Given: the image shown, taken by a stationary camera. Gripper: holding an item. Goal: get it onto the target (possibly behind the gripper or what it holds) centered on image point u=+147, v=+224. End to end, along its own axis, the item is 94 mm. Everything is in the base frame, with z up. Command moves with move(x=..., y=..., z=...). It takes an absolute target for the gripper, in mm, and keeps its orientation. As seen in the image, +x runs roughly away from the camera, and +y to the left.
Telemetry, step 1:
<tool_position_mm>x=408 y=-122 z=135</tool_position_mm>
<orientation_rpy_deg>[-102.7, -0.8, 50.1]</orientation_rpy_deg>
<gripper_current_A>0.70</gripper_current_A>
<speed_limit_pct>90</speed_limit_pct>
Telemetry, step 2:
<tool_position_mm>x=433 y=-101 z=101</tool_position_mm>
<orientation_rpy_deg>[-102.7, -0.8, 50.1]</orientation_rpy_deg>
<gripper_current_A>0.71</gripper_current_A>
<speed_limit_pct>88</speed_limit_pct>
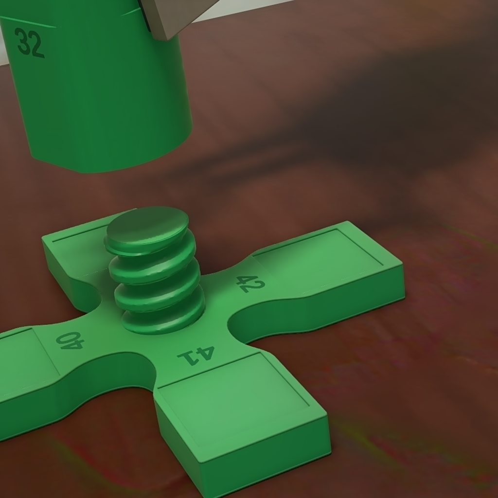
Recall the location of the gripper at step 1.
x=408 y=-122 z=135

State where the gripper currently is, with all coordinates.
x=433 y=-101 z=101

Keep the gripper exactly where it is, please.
move(x=433, y=-101, z=101)

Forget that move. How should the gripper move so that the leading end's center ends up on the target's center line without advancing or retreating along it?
move(x=426, y=-107, z=101)
